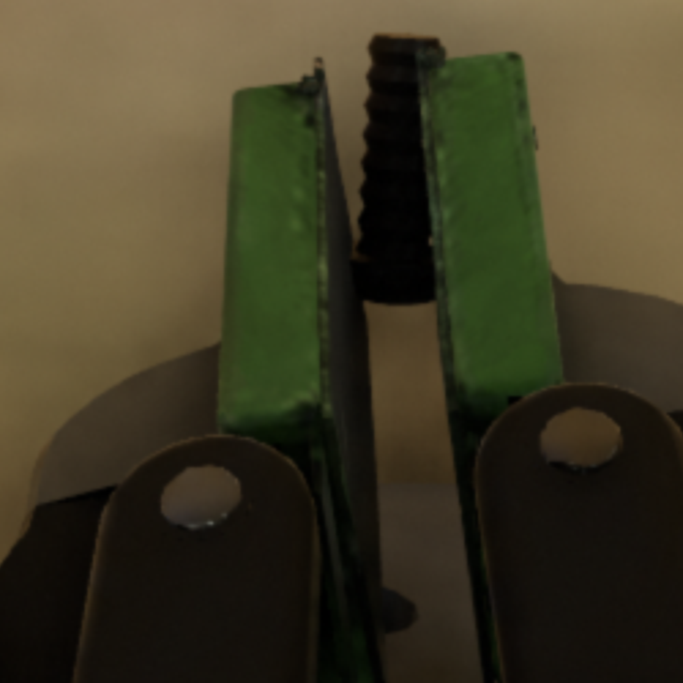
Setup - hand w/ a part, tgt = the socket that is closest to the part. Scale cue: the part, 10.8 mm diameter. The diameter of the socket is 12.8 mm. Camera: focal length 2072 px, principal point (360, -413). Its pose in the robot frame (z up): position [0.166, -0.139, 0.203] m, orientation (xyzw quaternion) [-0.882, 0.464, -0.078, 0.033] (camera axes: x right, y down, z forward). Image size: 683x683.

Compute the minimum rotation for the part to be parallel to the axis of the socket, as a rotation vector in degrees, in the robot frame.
[0, 0, -3]
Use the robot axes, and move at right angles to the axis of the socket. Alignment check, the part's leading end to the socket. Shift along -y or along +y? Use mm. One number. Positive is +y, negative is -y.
1.7
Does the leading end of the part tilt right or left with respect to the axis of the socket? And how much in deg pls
right, 3°
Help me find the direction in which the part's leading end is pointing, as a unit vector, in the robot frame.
[-0.86, -0.51, 0.01]
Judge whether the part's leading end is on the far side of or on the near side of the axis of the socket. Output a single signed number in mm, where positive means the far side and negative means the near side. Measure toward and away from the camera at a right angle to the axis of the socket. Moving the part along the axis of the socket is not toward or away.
0.1
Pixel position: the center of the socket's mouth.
(333, 603)
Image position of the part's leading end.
(392, 300)
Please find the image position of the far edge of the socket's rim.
(336, 575)
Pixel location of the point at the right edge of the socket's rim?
(419, 614)
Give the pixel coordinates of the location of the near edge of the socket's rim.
(329, 634)
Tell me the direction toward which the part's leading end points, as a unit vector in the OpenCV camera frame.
[-0.06, 0.99, -0.14]
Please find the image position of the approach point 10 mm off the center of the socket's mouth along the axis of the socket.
(348, 461)
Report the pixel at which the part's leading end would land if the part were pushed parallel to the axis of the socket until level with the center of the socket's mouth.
(359, 606)
